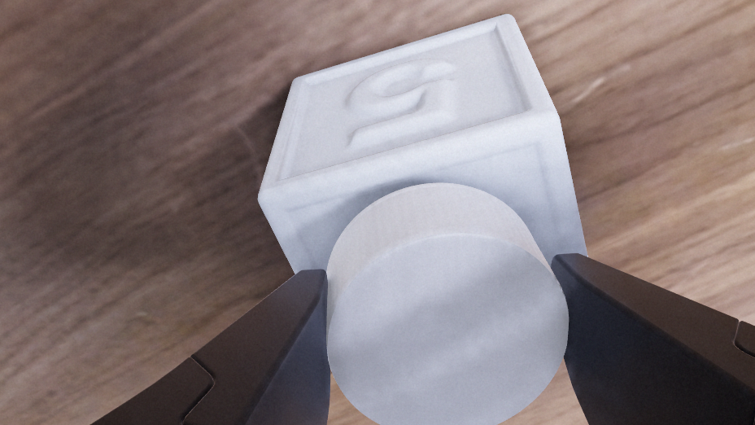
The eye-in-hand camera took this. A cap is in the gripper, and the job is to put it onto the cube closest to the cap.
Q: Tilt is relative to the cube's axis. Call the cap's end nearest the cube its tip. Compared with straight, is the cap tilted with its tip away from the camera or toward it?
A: It's tilted with its tip away from the camera.
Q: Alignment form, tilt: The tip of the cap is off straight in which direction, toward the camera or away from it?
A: The tip is off straight by 9° away from the camera.
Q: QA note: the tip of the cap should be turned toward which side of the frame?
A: Right
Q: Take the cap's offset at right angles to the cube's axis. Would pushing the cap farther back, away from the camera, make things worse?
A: No
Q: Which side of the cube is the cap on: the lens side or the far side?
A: the lens side
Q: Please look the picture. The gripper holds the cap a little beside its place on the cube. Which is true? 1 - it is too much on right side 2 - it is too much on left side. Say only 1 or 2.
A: 2
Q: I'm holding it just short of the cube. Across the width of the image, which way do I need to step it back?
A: To the right.
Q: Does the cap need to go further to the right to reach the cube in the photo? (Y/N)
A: Y
